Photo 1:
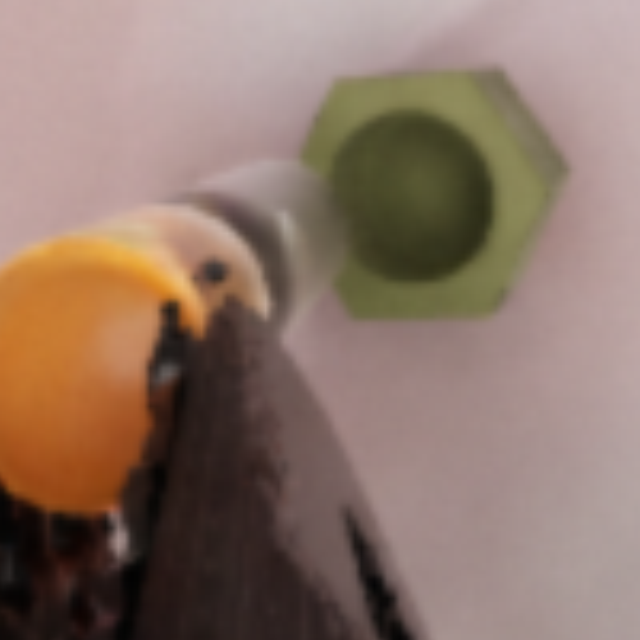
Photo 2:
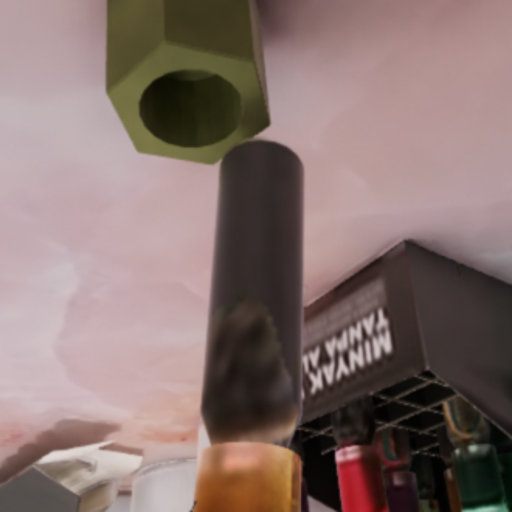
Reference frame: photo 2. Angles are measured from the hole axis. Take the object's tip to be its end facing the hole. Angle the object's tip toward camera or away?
toward

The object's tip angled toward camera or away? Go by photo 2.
away

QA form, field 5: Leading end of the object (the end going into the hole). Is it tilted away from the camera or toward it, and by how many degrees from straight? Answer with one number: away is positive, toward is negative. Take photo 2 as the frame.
2°

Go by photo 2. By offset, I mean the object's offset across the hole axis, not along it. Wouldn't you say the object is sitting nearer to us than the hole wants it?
No

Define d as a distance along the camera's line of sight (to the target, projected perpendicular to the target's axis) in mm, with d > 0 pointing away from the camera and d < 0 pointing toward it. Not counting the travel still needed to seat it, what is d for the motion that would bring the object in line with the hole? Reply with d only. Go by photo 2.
-2.1

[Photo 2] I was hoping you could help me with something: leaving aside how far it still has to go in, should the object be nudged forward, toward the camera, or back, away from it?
forward

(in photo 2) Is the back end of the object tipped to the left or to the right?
left

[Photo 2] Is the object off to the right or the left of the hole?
It's off to the right.
